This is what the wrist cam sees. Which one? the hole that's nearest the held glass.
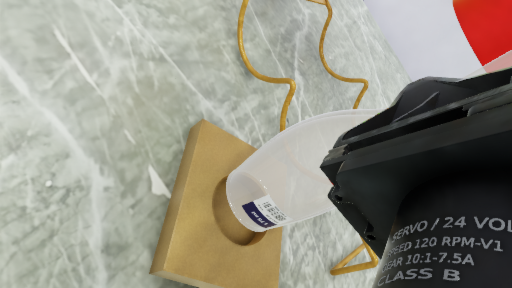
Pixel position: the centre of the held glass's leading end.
[250, 199]

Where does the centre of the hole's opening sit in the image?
[242, 208]

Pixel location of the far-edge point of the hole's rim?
[266, 198]

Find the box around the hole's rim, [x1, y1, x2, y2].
[212, 173, 269, 245]

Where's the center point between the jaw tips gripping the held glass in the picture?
[441, 91]

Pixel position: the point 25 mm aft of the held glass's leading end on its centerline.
[275, 185]

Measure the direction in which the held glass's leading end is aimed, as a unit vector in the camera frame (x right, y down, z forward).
[-0.72, 0.47, 0.51]

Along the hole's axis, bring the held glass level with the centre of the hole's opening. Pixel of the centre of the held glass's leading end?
[243, 202]

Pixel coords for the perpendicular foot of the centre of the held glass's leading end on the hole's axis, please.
[248, 205]

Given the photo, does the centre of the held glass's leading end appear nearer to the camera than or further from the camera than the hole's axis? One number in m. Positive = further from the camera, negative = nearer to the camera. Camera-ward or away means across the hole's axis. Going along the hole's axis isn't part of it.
0.0032

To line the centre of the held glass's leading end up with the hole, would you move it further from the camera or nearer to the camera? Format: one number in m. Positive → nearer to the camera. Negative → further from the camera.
0.0032

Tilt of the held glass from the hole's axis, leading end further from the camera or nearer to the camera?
Nearer

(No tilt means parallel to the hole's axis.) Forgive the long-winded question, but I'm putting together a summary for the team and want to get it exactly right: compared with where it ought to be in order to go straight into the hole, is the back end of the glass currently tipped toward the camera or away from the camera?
Away

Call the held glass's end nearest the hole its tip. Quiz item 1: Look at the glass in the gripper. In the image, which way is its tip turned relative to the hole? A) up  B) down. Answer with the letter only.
B
